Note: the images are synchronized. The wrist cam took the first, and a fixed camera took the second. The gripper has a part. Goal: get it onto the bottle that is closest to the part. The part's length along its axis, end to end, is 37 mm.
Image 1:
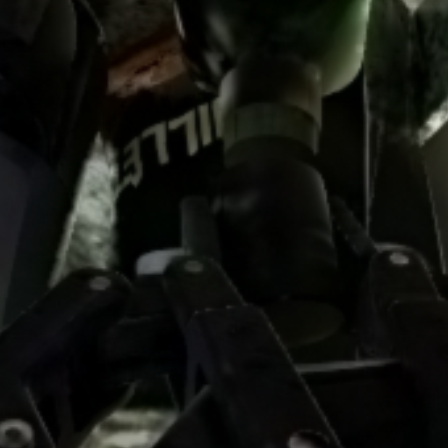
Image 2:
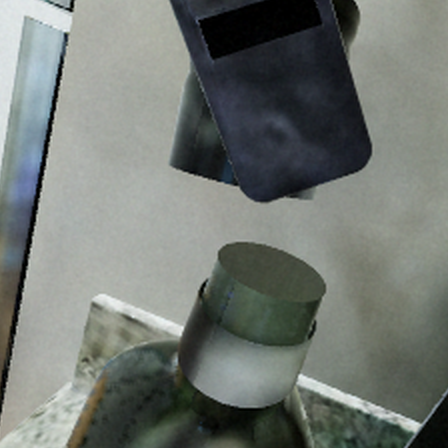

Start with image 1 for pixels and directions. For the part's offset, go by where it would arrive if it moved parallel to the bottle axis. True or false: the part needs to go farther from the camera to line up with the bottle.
True

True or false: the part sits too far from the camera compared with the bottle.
False

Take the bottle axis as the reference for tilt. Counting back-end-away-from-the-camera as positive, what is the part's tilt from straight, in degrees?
-4.5 degrees

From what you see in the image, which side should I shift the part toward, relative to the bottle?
The right

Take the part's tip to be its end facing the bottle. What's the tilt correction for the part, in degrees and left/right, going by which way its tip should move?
7.9° right

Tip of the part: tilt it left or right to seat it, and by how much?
Right by 7.9°
